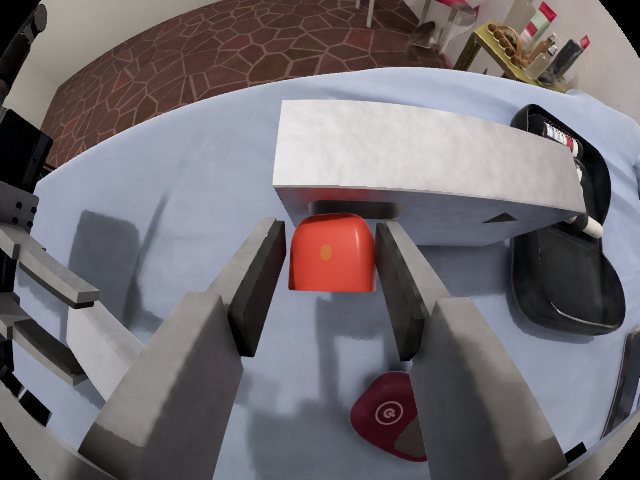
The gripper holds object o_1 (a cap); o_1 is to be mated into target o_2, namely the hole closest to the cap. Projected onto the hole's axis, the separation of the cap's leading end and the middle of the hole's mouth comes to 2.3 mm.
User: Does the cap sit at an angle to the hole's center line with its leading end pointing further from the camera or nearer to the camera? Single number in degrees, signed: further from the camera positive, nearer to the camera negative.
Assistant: 0
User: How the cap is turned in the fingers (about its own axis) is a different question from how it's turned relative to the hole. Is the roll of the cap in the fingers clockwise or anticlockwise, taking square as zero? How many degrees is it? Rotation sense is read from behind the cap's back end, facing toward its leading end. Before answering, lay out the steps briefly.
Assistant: Across its leading end, its midline runs from [307, 218] to [361, 214]
Square in the fingers, that would run from [305, 215] to [362, 216]
So it's rolled about 18° anticlockwise
Answer: 18 degrees anticlockwise
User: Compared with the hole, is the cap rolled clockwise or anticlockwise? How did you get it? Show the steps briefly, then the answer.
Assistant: Across its leading end, its midline runs from [307, 218] to [361, 214]
Matched to the hole, that would run from [305, 215] to [362, 216]
So it's rolled about 18° anticlockwise
Answer: anticlockwise
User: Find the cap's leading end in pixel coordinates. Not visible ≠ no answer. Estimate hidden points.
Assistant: [333, 216]
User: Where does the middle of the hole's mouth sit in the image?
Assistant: [356, 210]
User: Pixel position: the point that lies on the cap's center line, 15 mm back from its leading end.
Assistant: [333, 259]
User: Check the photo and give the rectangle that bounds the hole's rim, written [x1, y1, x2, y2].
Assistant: [306, 199, 411, 220]
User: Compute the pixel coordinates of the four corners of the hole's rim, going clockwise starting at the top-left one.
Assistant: [306, 199], [411, 203], [394, 220], [310, 217]
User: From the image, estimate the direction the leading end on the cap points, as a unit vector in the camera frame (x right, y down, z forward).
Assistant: [0.02, -0.98, 0.17]
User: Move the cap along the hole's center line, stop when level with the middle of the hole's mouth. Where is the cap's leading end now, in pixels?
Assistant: [333, 210]
